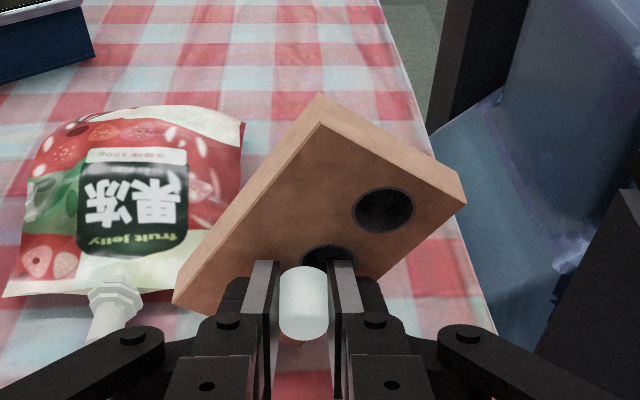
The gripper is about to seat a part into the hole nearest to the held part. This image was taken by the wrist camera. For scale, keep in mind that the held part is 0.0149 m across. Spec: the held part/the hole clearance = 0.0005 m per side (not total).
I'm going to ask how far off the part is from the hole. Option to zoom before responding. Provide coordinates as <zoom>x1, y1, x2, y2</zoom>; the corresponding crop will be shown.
<zoom>220, 190, 410, 380</zoom>
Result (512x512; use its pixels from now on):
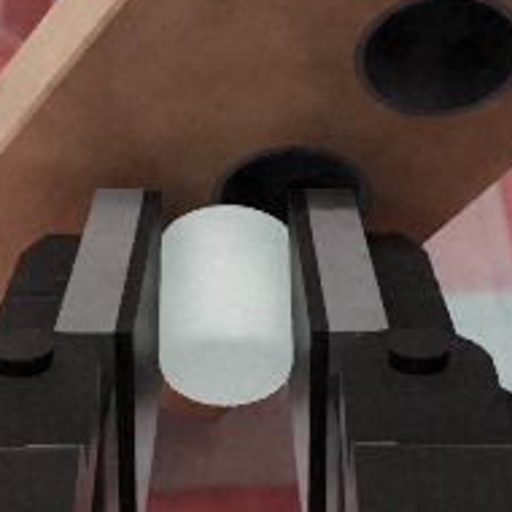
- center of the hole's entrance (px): (291, 200)
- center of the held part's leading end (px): (227, 247)
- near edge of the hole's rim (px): (290, 151)
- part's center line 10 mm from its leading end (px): (226, 323)
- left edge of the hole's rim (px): (219, 202)
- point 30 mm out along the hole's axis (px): (305, 438)
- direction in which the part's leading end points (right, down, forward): [-0.01, -0.68, 0.73]
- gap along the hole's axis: 5.1 mm
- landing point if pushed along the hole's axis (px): (227, 211)
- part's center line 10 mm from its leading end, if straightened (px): (229, 323)

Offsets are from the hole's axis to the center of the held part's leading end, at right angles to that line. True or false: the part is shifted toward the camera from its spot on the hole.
False

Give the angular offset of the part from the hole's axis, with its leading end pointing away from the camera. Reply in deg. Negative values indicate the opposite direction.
0
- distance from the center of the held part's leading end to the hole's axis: 7.4 mm
